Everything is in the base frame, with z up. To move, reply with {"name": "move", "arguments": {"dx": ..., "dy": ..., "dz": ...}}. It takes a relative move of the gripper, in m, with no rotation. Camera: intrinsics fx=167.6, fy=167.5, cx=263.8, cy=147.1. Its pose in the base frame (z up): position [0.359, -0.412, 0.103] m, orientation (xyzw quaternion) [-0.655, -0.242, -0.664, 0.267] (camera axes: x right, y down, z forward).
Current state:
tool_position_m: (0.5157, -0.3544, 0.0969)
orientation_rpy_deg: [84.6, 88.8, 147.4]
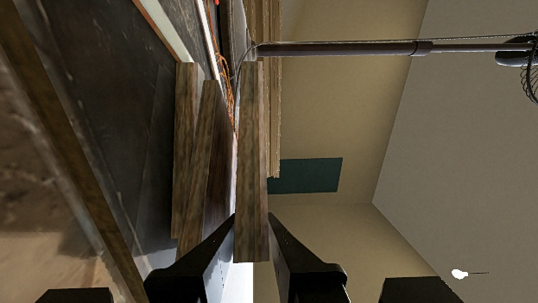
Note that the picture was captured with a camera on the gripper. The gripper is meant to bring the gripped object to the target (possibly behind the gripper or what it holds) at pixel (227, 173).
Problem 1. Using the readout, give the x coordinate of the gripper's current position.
0.5157 m

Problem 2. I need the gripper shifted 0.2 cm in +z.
{"name": "move", "arguments": {"dx": 0.0000, "dy": 0.0000, "dz": 0.0020}}
